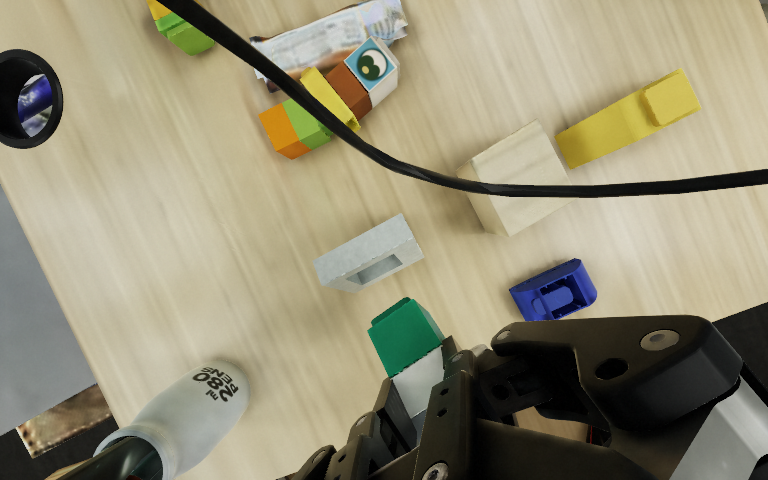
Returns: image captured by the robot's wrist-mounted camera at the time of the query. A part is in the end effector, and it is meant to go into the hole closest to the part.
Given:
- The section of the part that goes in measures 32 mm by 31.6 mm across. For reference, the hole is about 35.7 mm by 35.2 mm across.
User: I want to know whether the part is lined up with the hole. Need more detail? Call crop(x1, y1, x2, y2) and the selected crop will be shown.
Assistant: crop(270, 170, 520, 420)
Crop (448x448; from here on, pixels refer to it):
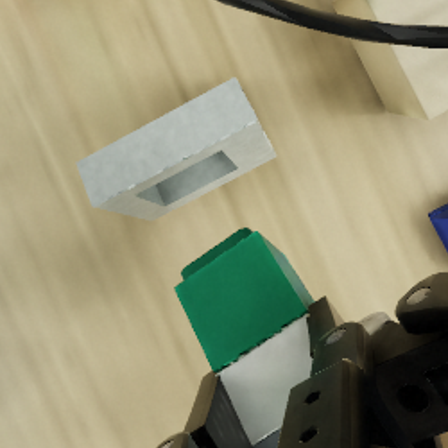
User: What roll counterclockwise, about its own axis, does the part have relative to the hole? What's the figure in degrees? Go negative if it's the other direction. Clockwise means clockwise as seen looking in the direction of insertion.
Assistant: 3
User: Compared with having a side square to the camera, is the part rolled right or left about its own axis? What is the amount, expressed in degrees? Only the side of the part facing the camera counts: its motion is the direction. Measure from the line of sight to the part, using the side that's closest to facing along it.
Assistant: left, 13°
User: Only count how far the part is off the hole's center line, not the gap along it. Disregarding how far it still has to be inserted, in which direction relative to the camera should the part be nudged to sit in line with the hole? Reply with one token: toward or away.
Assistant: away
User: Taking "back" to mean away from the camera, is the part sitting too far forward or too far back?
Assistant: too far forward
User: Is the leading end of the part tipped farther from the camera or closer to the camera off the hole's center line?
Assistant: farther
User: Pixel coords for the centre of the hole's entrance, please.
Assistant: (190, 180)
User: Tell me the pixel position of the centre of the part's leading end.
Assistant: (225, 257)
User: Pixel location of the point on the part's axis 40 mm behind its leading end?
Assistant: (289, 372)
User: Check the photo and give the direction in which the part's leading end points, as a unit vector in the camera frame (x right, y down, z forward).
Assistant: [-0.44, -0.69, 0.57]
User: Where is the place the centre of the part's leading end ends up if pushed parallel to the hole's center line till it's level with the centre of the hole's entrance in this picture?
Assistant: (186, 171)
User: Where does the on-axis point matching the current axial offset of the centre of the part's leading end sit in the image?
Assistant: (226, 261)
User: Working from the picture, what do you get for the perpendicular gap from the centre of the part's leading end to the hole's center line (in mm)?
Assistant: 14.0 mm
